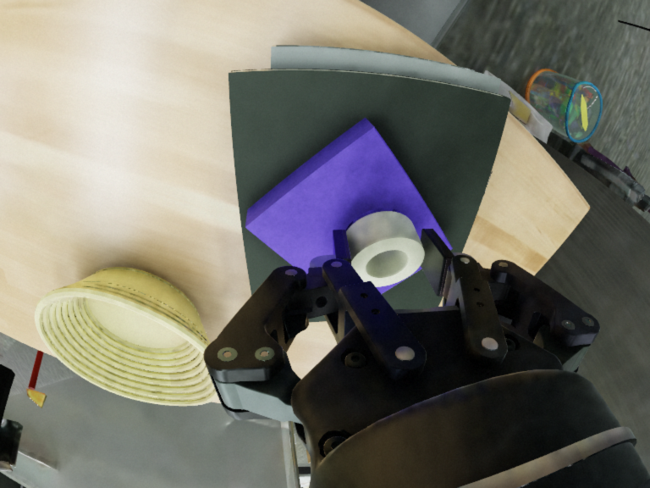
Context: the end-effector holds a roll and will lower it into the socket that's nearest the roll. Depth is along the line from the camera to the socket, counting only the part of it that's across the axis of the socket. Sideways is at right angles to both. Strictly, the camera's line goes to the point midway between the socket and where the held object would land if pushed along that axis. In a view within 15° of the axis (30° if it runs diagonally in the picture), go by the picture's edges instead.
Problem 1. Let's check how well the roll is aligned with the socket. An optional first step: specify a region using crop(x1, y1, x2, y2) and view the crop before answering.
crop(310, 160, 440, 290)
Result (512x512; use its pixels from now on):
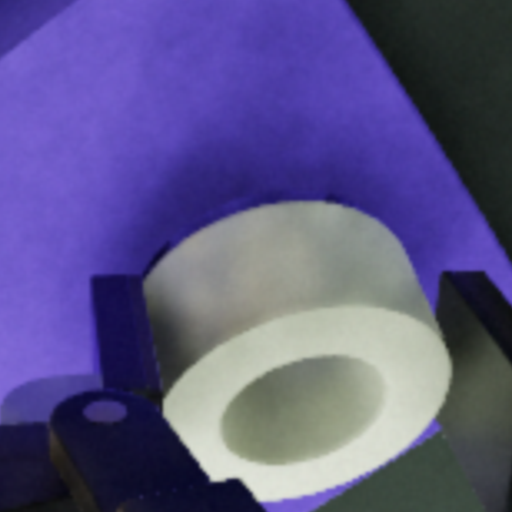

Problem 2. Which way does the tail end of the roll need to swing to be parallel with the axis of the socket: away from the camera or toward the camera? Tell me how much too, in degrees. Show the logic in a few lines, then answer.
Leading end at (270, 308)
20 mm back along its center line: (305, 414)
If it were straight, that would be at (308, 397)
The difference has a component of 16.5 px away from the camera
At about 5.06 px/mm, that's 16.5 / 5.06 = 3.3 mm
Its tail end leans asin(3.3 / 20) = 9° that way, so its leading end points toward the camera
Answer: toward, 9°

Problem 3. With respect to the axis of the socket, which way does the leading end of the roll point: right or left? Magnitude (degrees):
right, 4°

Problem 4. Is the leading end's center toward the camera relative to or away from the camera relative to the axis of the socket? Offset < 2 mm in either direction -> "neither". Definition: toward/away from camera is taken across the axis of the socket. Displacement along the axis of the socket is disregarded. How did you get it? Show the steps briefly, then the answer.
Leading end at (270, 308), socket at (269, 314)
Gap along the axis ≈ 8.1 mm
Pushed straight in, it lands at (256, 275)
Its miss has a component of 40.4 px toward the camera
Scale that way ≈ 4.9 px/mm
Offset = 40.4 / 4.9 = 8.2 mm
Answer: toward
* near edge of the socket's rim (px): (220, 204)
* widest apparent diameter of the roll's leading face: 291 px
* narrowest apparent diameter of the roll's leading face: 189 px
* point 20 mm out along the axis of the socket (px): (305, 398)
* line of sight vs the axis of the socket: 42°
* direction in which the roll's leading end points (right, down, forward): [-0.14, -0.74, 0.65]
